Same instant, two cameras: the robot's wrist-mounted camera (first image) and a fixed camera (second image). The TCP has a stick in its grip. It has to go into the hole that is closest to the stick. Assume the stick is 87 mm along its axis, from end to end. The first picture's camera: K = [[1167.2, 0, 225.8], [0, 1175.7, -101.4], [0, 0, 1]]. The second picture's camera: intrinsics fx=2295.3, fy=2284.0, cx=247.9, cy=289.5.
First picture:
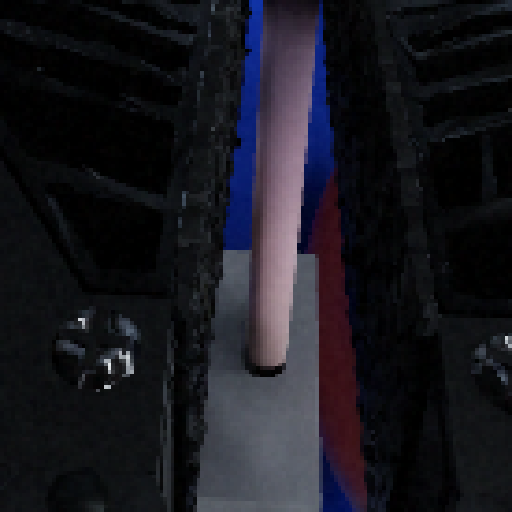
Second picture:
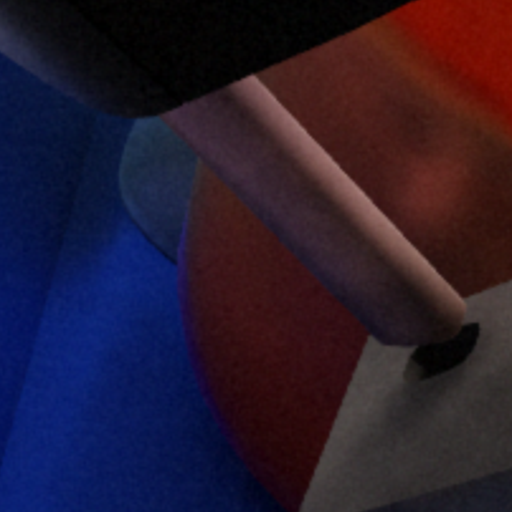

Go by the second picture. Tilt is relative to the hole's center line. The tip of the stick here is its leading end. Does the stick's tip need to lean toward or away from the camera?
It needs to lean toward the camera.
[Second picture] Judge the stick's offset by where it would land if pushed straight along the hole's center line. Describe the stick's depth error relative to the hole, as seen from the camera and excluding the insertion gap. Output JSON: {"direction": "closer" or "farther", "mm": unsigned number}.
{"direction": "closer", "mm": 1.1}
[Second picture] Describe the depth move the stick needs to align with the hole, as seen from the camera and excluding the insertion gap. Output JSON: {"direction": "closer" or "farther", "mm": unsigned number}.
{"direction": "farther", "mm": 1.1}
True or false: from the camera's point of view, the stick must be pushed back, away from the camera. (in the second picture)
True
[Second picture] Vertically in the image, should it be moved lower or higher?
Lower
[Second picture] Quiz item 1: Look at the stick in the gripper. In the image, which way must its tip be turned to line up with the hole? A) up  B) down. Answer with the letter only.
A
